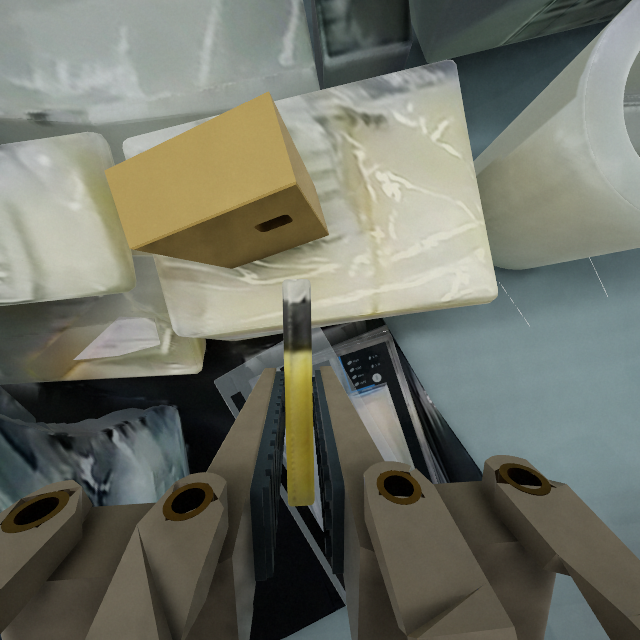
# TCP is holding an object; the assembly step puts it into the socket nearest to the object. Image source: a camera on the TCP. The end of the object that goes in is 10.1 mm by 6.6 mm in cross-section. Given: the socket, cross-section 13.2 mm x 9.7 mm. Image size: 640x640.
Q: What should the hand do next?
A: Swing the object's back end 15.7° right and 3.2° towards the camera, pivoting on its leading end. Twist it 13.6° counterclockwise, as seen from its back end. Move the object 2 mm left and 3 mm away from the camera. Then guide it straight in.
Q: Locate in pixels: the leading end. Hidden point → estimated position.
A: [296, 279]
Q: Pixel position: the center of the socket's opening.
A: [274, 223]
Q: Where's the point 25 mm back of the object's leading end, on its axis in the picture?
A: [298, 349]
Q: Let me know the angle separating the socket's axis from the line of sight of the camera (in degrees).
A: 70.9
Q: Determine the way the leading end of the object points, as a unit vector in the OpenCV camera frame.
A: [-0.02, -1.00, -0.07]
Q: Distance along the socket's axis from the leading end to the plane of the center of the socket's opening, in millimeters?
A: 22 mm
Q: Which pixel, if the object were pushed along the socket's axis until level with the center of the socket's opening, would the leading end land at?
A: [278, 219]
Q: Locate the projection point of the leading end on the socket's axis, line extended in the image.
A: [291, 281]
